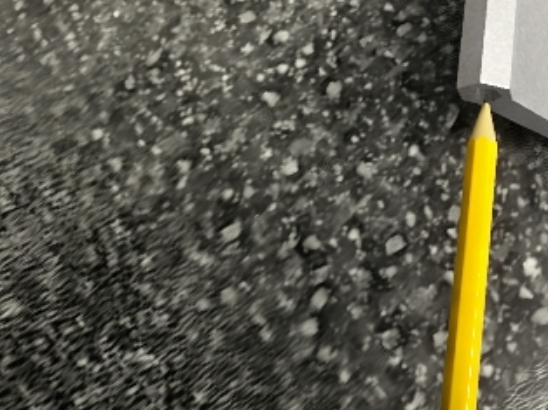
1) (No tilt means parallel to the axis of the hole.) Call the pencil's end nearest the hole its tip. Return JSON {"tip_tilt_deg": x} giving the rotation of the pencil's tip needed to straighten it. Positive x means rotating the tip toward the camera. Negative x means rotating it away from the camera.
{"tip_tilt_deg": 5}

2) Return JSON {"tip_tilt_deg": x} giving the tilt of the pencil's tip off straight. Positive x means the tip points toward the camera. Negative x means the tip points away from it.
{"tip_tilt_deg": -5}

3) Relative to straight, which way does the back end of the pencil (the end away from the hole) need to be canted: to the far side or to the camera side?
Far side
